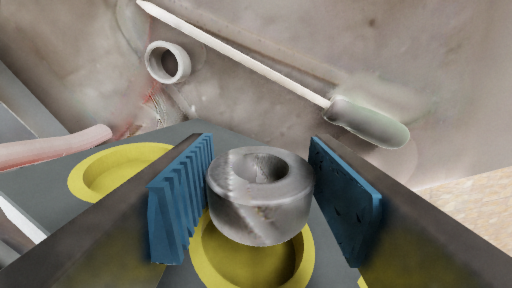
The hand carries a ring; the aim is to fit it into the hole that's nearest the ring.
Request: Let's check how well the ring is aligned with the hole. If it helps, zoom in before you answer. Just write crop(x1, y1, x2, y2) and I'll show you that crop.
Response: crop(160, 78, 370, 288)
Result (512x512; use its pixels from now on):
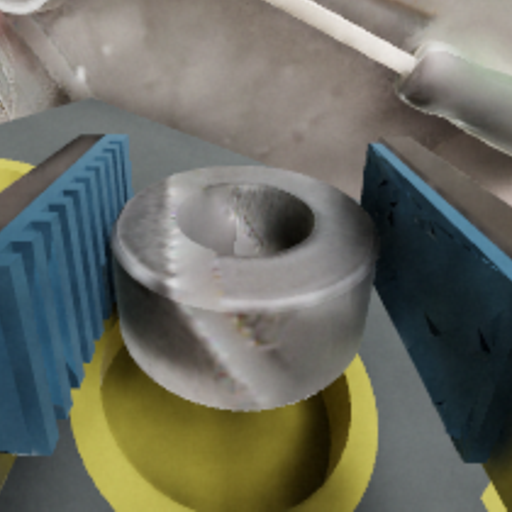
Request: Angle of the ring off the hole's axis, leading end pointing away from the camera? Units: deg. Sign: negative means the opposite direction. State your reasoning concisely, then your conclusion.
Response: Leading end at (241, 300)
10 mm back along its center line: (243, 254)
If it were straight, that would be at (254, 258)
The difference has a component of 0.9 px away from the camera
At about 3.67 px/mm, that's 0.9 / 3.67 = 0.2 mm
Its tail end leans asin(0.2 / 10) = 1° that way, so its leading end points towards the camera
So: -1
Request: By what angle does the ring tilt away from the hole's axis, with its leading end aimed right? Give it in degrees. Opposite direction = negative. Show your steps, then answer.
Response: Leading end at (241, 300)
10 mm back along its center line: (243, 254)
If it were straight, that would be at (254, 258)
The difference has a component of 12.2 px left
At about 5.84 px/mm, that's 12.2 / 5.84 = 2.1 mm
Its tail end leans asin(2.1 / 10) = 12° that way, so its leading end points right
So: +12
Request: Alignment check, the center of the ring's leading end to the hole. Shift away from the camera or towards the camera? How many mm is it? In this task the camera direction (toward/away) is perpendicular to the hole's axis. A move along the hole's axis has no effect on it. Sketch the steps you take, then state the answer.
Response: Leading end at (241, 300), hole at (229, 362)
Gap along the axis ≈ 8.2 mm
Pushed straight in, it lands at (232, 330)
Its miss has a component of 30.5 px away from the camera
Scale that way ≈ 4.56 px/mm
Offset = 30.5 / 4.56 = 6.7 mm
So: 6.7 mm towards
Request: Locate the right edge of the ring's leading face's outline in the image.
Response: (364, 323)
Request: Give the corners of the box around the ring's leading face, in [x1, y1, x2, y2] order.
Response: [120, 235, 363, 414]
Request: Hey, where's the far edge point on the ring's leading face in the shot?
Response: (263, 237)
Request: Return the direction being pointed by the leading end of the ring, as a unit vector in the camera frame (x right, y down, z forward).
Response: [-0.02, 0.93, 0.38]
